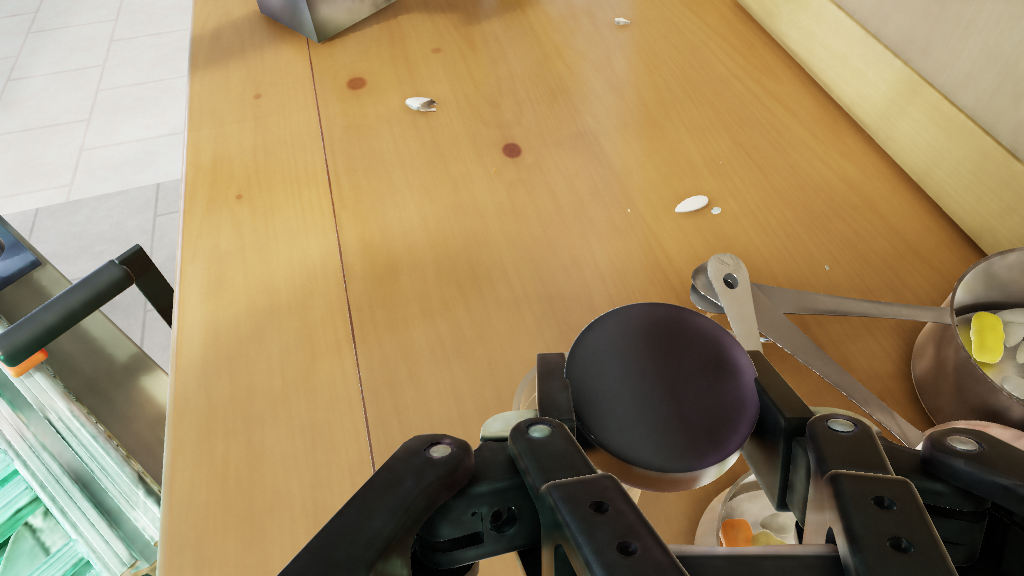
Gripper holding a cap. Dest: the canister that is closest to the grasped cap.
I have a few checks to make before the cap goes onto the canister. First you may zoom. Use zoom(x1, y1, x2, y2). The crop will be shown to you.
zoom(380, 126, 830, 576)
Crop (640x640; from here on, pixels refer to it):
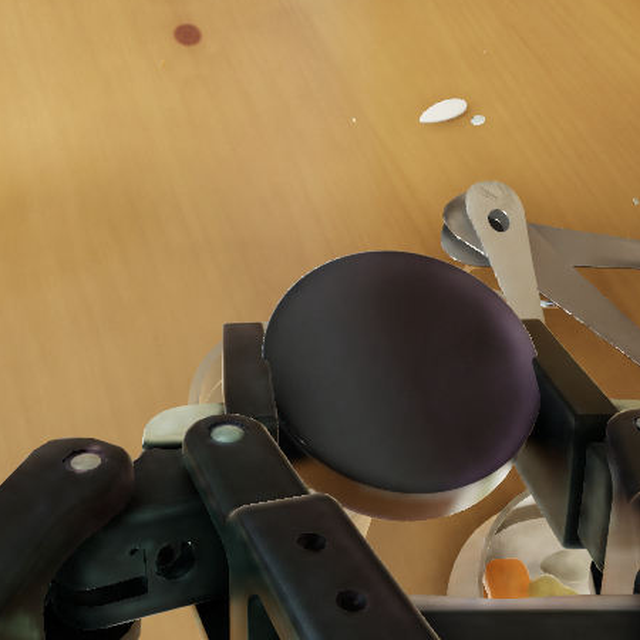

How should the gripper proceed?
Shift the cap 17.3 mm left and 3.9 mm farther from the camera. Then guide it straight on.

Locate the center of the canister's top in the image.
[288, 404]

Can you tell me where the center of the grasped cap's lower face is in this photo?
[389, 394]

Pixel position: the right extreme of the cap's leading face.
[524, 422]

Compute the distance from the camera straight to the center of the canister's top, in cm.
18.0 cm

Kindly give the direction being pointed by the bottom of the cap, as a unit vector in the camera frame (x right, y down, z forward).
[0.04, 0.61, 0.79]

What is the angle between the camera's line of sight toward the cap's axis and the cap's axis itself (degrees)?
29°

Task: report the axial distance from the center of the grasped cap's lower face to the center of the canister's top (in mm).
18.3 mm

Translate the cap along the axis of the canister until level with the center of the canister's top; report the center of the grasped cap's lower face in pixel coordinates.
[376, 442]
